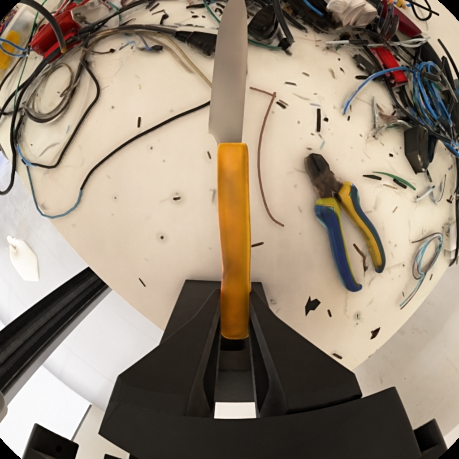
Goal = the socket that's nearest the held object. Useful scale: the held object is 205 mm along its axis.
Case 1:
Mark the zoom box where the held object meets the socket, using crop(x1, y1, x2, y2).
crop(140, 250, 330, 440)
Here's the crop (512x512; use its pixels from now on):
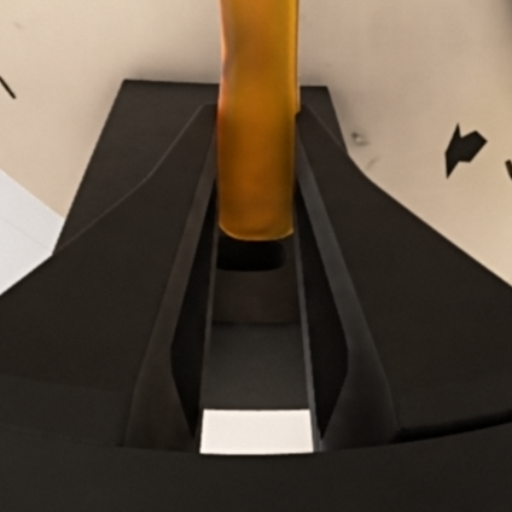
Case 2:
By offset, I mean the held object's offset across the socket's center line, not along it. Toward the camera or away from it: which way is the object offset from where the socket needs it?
Toward
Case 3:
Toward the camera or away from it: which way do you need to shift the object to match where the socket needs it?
Away
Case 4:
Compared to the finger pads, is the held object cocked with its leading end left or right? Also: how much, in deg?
0°
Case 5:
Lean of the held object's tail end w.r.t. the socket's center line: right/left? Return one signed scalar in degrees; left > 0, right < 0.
3
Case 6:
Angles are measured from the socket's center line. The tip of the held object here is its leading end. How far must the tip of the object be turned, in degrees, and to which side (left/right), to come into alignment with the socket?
3 degrees, left
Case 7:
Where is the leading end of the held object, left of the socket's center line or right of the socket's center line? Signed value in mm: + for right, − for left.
3.2
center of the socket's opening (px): (242, 253)
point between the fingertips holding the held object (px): (255, 126)
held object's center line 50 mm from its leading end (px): (256, 17)
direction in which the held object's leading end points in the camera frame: [0.02, 0.97, 0.22]
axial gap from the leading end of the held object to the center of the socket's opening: 8.6 mm
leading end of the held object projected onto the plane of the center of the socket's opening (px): (256, 259)
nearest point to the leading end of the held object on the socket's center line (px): (244, 225)
